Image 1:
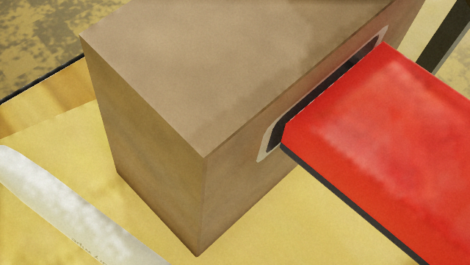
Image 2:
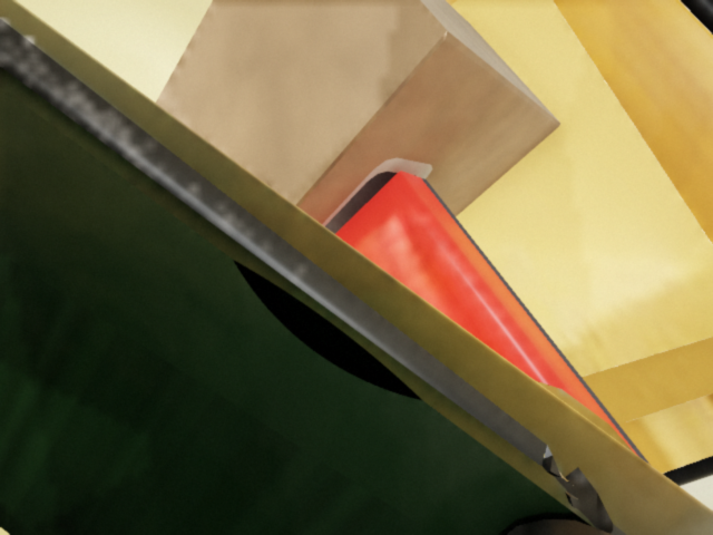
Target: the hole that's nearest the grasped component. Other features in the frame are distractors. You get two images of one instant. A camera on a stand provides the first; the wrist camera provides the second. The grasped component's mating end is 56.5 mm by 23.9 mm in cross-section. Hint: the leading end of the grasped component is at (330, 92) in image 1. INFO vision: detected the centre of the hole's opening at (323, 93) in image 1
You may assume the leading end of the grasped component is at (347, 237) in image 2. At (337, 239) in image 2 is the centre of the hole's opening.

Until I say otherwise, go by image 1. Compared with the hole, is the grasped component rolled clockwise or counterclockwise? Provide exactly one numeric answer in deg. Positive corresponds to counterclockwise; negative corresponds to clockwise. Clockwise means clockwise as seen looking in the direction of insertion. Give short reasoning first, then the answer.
Across its leading end, its midline runs from (282, 135) to (373, 54)
Matched to the hole, that would run from (281, 138) to (374, 52)
So it's rolled about 3° clockwise
So: -3
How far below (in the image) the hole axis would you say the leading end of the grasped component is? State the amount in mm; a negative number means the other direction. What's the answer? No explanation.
-2.0
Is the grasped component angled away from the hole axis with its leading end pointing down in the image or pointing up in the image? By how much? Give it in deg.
Down, 4 degrees
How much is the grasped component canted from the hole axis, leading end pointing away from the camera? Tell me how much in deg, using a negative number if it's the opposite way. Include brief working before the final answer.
If it were straight, the grasped component would be seen about 78° from end-on
It's seen about 76° from end-on
Its tail end leans 78 - 76 = 2° towards the camera, so its leading end points away from the camera
So: 2
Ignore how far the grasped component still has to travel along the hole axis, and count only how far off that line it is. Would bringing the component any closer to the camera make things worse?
No
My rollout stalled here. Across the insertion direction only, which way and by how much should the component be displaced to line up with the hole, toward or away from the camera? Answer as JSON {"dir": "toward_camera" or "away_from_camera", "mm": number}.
{"dir": "toward_camera", "mm": 2.5}
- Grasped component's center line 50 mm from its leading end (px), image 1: (440, 176)
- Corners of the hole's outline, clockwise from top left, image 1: (274, 123), (382, 30), (361, 70), (264, 156)
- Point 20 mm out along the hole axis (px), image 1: (363, 128)
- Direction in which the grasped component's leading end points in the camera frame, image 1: [-0.72, -0.61, 0.33]
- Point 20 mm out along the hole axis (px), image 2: (372, 292)
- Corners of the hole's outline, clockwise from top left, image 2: (378, 169), (423, 176), (308, 289), (255, 300)
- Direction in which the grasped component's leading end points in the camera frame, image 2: [-0.52, -0.79, 0.34]
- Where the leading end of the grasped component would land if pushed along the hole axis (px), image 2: (345, 233)
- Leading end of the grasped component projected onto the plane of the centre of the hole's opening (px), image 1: (327, 90)
